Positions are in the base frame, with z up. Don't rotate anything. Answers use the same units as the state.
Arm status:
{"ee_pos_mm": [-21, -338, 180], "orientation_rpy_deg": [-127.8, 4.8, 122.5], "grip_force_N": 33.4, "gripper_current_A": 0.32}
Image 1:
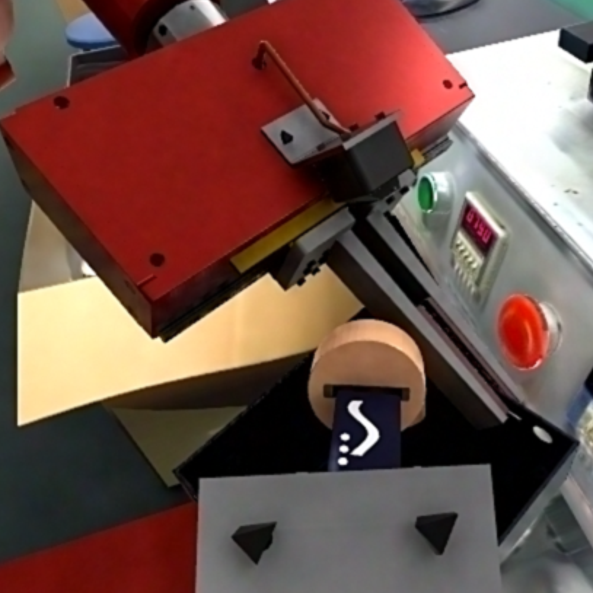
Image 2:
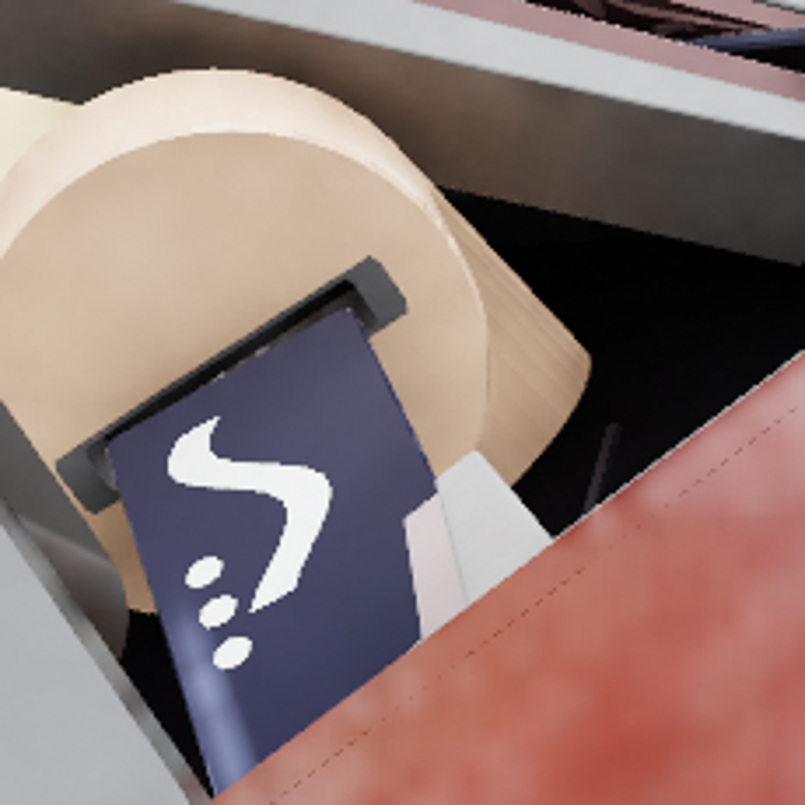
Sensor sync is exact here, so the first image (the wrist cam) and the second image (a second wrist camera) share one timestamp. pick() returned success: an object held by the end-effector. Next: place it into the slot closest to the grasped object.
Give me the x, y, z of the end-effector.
[-21, -338, 180]

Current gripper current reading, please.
0.32 A
